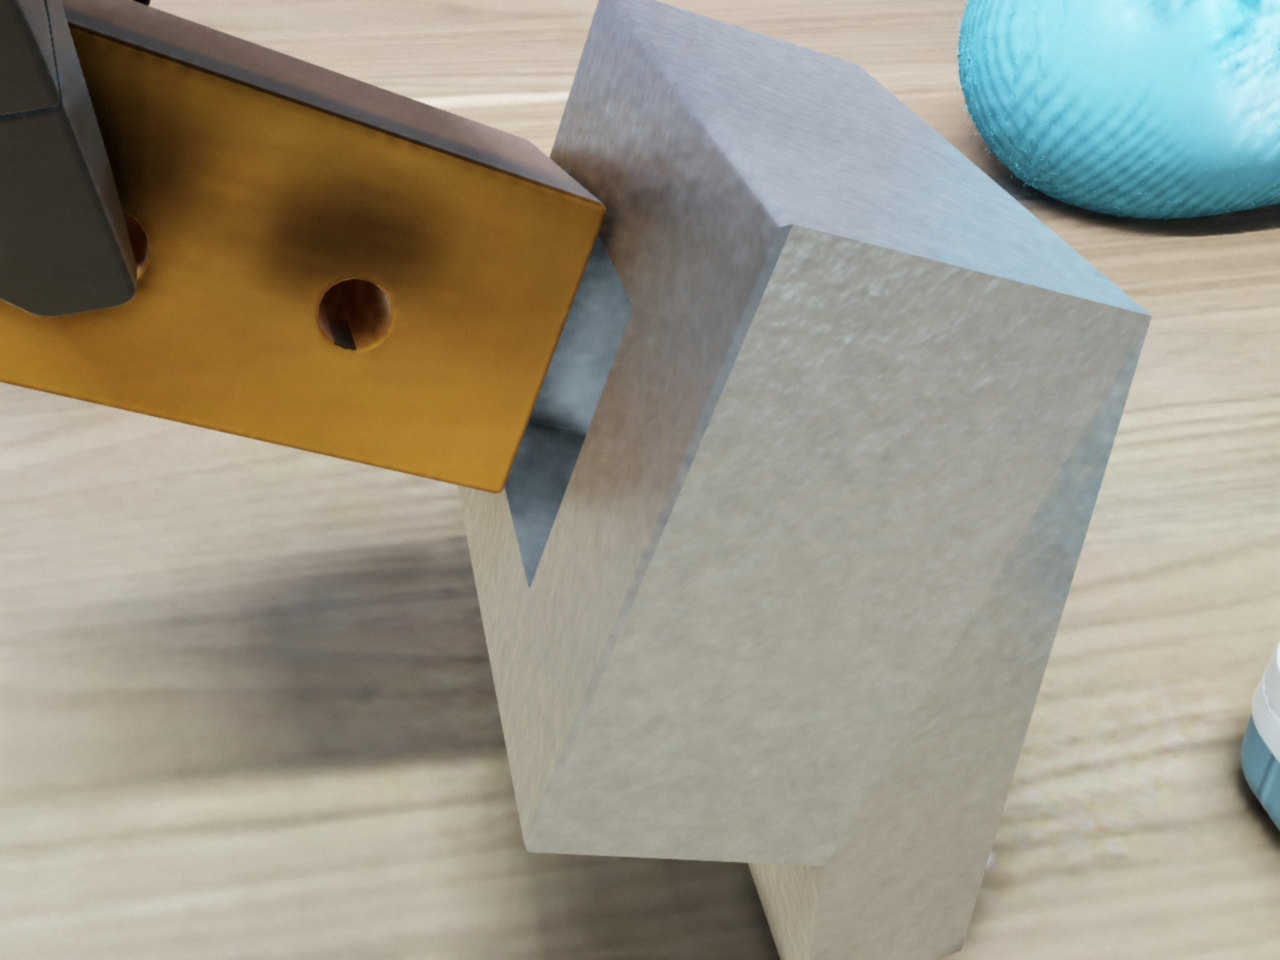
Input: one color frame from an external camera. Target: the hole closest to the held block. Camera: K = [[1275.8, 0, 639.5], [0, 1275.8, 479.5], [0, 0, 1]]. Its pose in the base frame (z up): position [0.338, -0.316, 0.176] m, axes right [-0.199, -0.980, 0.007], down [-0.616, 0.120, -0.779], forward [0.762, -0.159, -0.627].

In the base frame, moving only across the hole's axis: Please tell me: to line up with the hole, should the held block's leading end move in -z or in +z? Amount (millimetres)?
-z, 1.3 mm
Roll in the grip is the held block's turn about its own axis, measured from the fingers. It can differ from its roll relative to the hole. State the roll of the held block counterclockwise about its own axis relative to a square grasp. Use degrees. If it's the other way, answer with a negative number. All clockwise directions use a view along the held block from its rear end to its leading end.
28.2
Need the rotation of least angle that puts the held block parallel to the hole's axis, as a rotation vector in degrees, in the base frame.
[-5, 0, -1]
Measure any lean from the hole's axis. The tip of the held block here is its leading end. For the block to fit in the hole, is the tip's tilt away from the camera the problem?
Yes
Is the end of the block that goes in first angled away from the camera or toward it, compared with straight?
away
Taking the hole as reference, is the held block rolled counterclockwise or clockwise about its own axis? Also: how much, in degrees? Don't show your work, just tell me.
counterclockwise, 9.9°
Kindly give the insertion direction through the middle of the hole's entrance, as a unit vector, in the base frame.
[0.00, -0.94, -0.34]
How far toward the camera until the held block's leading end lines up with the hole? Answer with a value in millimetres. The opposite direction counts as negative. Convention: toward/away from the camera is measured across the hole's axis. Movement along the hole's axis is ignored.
10.4
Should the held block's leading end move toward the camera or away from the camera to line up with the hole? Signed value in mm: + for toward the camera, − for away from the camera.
10.4
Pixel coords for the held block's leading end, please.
(518, 307)
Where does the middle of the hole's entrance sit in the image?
(549, 371)
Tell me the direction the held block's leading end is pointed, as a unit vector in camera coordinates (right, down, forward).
[0.88, 0.21, 0.42]
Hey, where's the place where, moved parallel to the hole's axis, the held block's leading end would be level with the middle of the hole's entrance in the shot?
(538, 311)
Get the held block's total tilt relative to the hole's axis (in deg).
5.2°
